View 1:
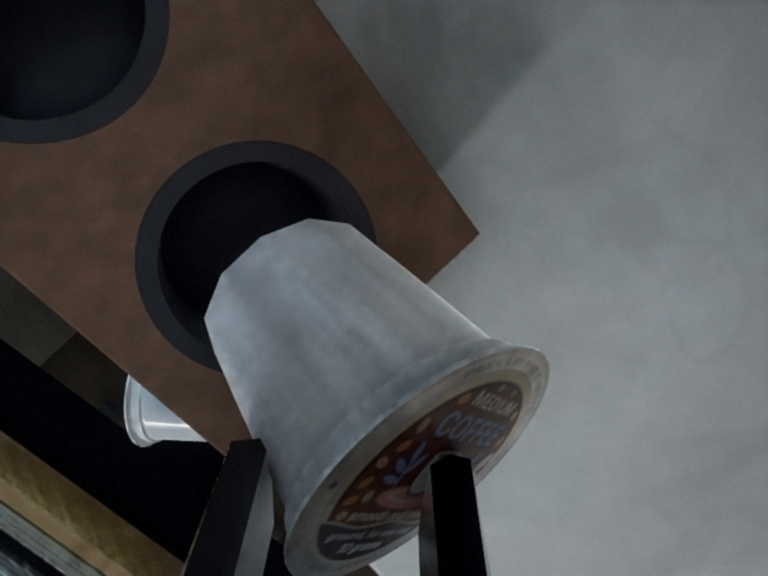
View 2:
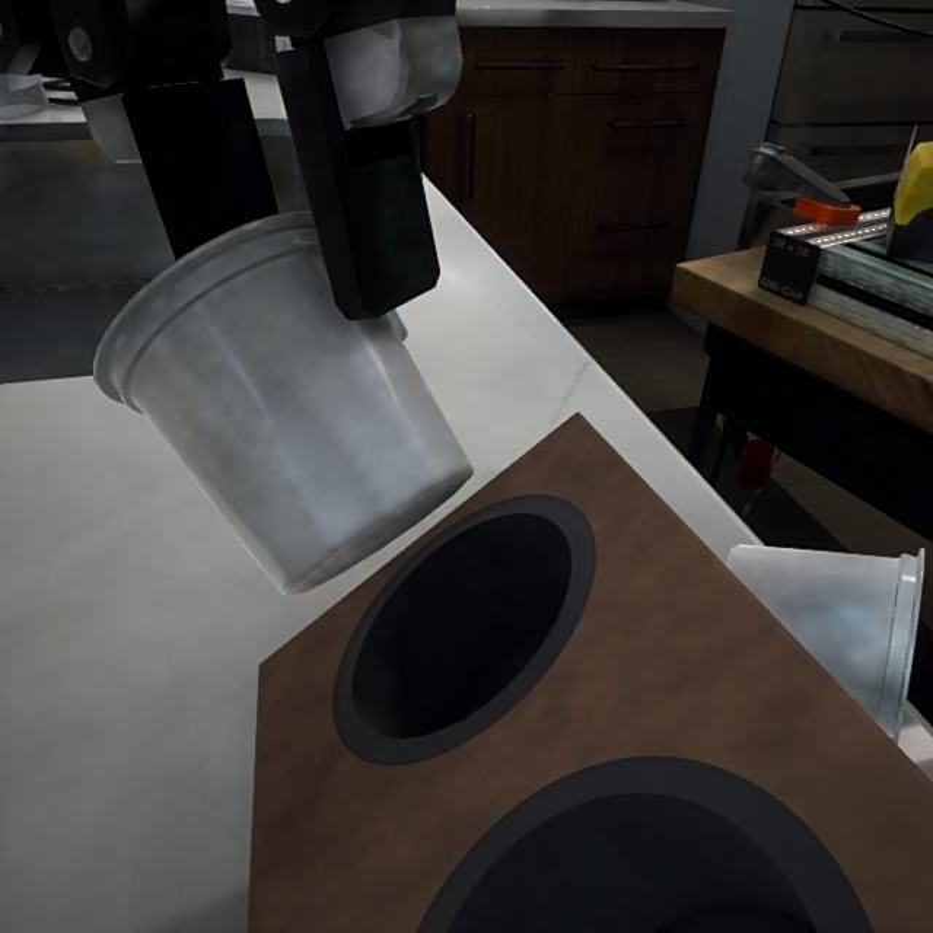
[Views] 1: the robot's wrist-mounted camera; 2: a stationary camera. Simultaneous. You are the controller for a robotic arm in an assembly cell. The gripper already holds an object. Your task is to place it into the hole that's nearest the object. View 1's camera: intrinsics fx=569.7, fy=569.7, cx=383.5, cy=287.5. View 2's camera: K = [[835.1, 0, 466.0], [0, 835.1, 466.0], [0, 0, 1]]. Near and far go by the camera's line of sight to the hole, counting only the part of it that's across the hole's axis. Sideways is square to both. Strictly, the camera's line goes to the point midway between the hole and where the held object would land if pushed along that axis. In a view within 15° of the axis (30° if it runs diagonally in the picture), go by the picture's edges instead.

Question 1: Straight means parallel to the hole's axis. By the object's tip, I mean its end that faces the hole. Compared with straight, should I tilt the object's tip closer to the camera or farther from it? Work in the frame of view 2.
Farther from the camera.

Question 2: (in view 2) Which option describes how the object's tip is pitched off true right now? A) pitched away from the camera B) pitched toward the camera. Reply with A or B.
B

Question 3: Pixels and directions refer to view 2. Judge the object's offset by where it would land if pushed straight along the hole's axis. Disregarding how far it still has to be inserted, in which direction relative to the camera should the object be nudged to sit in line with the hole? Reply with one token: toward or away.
toward

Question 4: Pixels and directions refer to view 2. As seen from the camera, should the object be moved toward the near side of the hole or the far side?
near

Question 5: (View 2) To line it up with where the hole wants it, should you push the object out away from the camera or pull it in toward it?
Pull in
